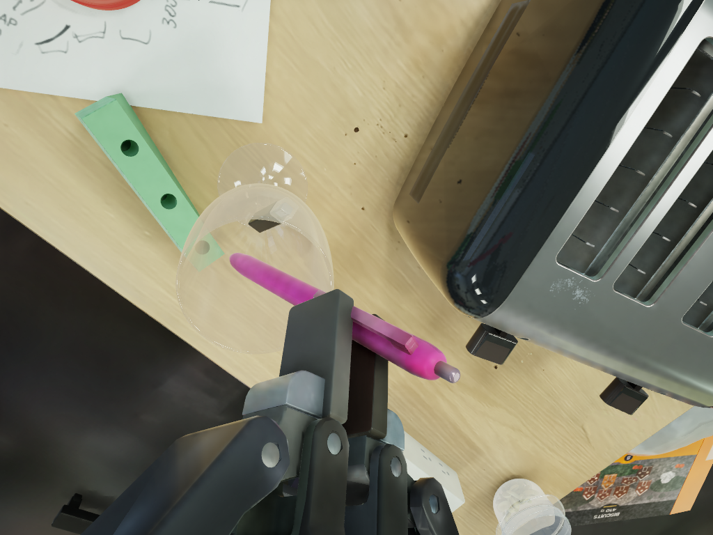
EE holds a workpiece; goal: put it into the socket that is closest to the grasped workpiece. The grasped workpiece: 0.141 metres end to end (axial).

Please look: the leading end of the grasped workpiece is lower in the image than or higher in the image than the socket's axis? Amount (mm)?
higher, 3.8 mm

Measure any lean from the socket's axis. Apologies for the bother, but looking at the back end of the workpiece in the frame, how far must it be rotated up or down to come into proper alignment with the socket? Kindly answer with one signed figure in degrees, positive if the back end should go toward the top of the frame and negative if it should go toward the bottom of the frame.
-5°

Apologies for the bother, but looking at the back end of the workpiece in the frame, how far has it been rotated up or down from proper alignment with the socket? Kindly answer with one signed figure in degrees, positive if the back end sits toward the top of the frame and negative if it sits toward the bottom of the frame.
+5°

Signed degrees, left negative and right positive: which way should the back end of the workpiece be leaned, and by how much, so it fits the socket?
-3°

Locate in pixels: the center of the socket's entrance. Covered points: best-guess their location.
(168, 201)

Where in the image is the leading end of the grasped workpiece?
(231, 257)

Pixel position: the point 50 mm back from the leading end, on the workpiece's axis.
(280, 283)

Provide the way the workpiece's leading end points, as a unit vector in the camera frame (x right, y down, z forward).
[-0.59, -0.22, 0.77]

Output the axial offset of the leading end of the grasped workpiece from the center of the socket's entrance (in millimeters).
144.5 mm

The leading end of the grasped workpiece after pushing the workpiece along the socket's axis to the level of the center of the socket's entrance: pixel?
(161, 197)

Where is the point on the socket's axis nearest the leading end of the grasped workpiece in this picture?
(242, 262)
